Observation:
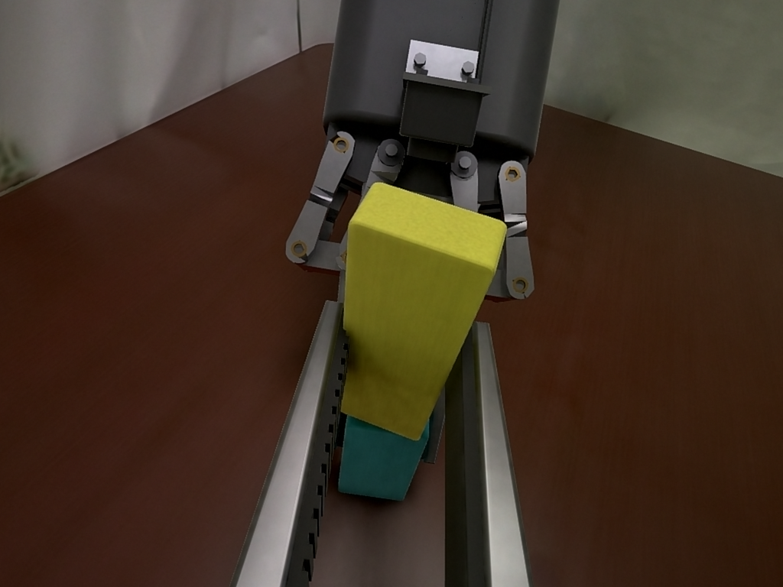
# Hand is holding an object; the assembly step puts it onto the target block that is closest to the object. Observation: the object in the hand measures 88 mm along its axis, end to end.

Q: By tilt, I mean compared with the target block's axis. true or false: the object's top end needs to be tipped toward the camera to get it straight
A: false
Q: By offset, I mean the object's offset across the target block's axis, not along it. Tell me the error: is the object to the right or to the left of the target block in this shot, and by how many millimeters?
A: To the left, 1.9 millimeters
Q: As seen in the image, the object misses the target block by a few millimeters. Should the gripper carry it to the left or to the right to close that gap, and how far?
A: To the right, 1.9 mm
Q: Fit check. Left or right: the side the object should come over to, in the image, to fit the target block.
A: Right
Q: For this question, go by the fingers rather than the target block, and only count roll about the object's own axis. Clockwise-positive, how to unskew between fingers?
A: -14°
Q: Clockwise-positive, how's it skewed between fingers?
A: +14°
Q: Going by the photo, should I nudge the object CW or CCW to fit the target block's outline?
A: Nudge it 14° CCW.
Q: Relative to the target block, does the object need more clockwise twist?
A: No.
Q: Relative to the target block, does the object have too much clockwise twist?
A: Yes.
